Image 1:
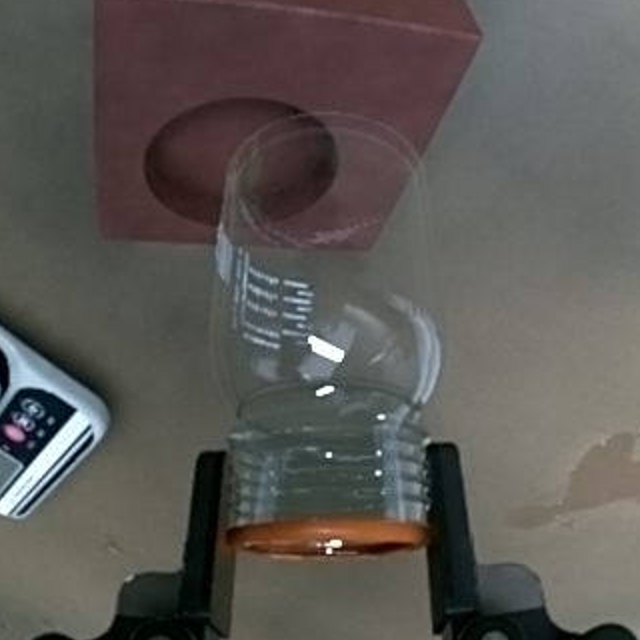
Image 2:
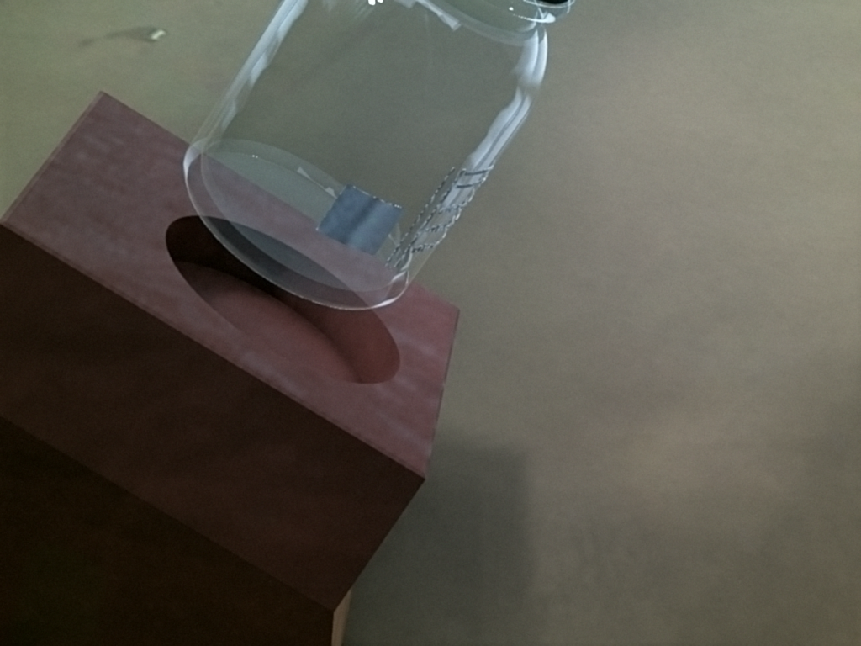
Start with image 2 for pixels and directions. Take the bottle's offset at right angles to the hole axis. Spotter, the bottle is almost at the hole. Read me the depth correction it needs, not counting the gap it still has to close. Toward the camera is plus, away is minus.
+22.7 mm
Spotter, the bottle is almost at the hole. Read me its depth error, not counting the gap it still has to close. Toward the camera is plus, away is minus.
-22.7 mm
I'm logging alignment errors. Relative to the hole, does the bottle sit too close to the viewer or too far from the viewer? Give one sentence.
It sits too far from the viewer.
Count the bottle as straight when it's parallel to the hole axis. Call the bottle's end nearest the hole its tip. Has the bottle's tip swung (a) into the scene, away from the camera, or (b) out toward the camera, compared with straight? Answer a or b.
a
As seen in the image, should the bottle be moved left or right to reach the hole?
Right
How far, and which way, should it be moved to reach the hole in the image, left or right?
6.9 mm right
